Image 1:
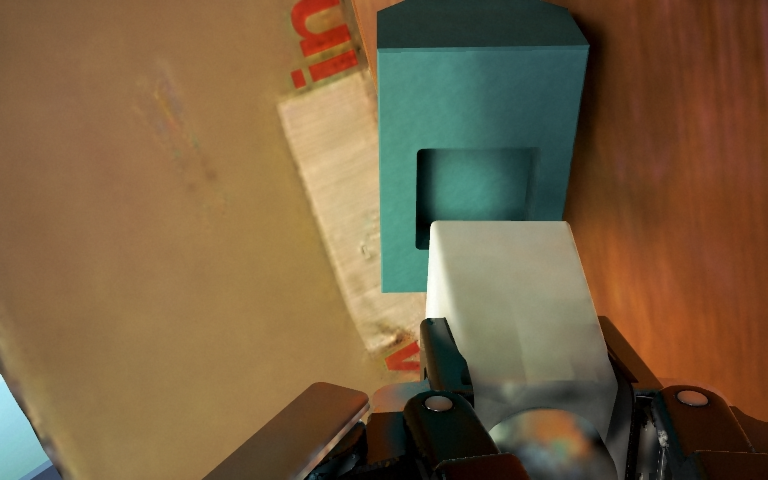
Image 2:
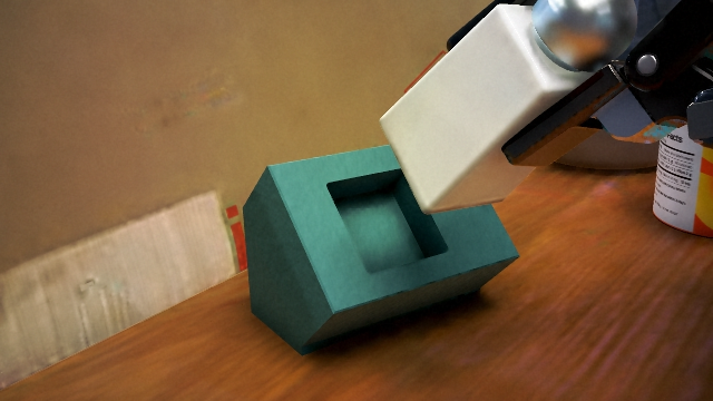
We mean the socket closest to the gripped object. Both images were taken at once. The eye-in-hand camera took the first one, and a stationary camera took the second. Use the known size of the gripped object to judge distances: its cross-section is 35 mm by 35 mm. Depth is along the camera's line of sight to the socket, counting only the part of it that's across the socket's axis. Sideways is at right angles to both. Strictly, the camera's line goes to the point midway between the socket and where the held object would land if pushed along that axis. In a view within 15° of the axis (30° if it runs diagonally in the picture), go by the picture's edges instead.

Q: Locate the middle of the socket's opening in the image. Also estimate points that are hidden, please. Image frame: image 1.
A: (476, 200)

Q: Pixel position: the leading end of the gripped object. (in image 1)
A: (493, 276)

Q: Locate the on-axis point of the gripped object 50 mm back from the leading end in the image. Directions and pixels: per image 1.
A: (528, 413)

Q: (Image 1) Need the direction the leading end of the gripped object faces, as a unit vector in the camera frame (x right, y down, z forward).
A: [-0.02, -0.52, 0.86]

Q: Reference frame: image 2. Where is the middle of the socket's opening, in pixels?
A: (388, 217)

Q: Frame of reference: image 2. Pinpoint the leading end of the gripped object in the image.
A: (440, 162)

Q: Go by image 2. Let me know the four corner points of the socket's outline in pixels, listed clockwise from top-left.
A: (324, 183), (406, 167), (450, 251), (368, 274)

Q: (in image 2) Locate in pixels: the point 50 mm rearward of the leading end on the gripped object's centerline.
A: (541, 62)

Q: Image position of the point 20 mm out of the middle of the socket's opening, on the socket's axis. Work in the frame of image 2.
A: (414, 188)

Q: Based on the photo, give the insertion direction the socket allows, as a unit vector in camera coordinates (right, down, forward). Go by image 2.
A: [-0.40, 0.50, 0.77]

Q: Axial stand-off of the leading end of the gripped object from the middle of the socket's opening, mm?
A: 37.2 mm

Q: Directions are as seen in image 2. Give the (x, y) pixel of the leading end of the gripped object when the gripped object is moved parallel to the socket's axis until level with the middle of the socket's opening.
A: (389, 219)

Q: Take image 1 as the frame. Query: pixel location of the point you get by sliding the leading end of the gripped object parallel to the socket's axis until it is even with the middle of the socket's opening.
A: (477, 200)

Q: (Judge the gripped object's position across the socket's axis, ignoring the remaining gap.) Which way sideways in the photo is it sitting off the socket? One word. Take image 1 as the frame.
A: right

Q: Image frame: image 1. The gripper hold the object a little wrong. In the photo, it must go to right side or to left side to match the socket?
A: Left side

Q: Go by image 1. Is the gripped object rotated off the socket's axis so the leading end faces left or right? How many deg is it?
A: left, 1°

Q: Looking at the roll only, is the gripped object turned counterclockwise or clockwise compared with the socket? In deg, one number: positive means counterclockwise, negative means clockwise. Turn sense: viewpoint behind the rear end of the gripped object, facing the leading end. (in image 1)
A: -2

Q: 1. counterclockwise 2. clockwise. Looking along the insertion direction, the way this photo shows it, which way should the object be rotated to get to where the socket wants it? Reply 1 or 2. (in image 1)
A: 1

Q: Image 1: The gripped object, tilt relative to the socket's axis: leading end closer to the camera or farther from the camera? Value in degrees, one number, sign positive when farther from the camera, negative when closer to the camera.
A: +4

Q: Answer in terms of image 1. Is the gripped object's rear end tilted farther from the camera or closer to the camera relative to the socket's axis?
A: closer

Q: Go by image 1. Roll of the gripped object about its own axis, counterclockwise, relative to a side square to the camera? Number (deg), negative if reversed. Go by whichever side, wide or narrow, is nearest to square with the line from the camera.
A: -17

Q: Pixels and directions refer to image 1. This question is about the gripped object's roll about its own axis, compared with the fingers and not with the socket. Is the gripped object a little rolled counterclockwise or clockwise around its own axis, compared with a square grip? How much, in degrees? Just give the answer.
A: clockwise, 1°

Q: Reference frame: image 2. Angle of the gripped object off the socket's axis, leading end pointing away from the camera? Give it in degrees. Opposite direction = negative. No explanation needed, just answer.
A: -4
